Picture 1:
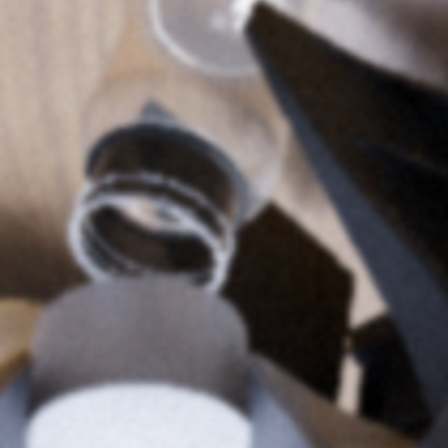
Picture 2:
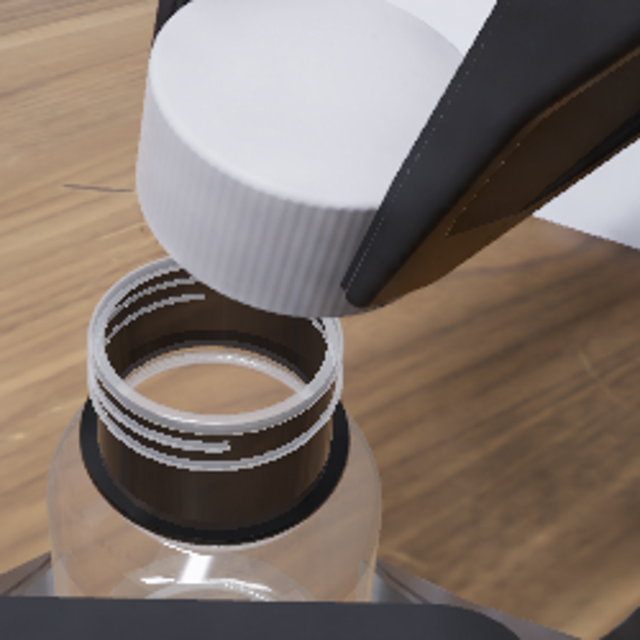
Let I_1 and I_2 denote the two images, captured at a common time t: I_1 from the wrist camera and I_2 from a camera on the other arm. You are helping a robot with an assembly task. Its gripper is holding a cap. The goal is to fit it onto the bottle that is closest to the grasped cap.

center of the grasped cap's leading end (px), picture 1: (144, 337)
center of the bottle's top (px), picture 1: (145, 255)
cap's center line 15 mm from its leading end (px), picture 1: (143, 428)
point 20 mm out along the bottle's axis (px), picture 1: (115, 349)
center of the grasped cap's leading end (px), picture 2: (290, 197)
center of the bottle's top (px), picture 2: (215, 325)
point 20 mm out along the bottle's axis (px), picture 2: (215, 195)
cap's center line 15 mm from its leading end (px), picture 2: (315, 102)
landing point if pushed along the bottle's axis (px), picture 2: (284, 330)
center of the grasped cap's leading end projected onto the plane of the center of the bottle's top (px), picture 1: (172, 239)

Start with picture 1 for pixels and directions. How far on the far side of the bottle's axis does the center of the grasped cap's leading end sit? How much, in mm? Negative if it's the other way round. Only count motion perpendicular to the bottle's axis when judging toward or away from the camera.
-8

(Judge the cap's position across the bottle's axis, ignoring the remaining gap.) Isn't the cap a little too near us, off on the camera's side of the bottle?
Yes

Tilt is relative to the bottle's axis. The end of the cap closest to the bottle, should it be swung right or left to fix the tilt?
It should be swung right.

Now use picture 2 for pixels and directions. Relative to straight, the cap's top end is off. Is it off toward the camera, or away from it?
toward

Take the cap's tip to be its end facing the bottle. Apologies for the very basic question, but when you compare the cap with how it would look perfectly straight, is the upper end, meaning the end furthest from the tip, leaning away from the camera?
No
